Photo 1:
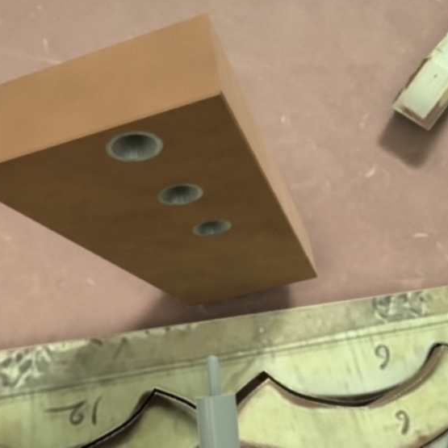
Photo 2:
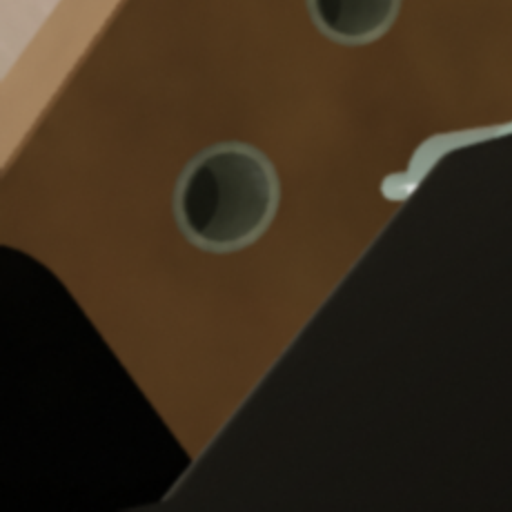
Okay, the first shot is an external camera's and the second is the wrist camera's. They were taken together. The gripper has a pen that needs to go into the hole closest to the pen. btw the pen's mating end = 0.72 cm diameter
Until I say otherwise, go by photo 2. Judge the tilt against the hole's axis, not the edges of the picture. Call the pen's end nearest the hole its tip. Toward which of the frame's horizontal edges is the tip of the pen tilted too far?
Toward the bottom edge
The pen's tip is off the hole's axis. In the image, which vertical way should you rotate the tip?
Up
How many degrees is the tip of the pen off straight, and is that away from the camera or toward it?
9°, toward the camera
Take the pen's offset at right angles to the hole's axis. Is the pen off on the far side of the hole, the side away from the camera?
No
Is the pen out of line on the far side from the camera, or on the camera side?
On the camera side, 2.7 mm.
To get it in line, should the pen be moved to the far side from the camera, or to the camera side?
To the far side from the camera, 2.7 mm.
